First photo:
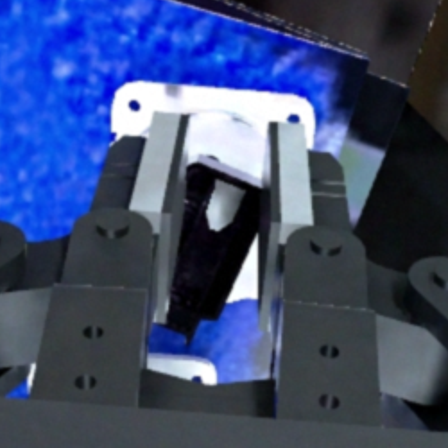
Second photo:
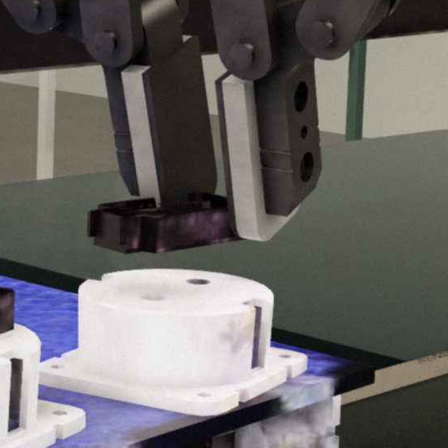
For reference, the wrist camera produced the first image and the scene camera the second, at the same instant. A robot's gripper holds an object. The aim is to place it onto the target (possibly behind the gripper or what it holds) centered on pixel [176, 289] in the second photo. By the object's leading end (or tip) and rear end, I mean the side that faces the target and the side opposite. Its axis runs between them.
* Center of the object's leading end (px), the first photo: (199, 242)
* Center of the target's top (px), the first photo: (204, 212)
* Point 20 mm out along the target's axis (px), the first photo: (201, 239)
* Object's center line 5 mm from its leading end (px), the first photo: (198, 250)
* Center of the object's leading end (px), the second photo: (169, 239)
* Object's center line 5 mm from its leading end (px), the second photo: (170, 216)
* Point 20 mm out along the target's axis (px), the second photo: (179, 196)
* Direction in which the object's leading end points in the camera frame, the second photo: [-0.04, 0.99, 0.15]
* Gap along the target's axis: 11.3 mm
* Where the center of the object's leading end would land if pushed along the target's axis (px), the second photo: (167, 291)
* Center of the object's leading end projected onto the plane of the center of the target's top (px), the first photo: (202, 227)
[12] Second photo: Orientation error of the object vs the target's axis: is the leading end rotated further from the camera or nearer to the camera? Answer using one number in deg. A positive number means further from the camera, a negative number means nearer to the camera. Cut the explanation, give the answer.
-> 0.7
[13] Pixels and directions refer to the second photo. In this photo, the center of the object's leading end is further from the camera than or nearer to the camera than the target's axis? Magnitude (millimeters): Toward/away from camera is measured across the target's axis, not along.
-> Nearer, 2.6 mm
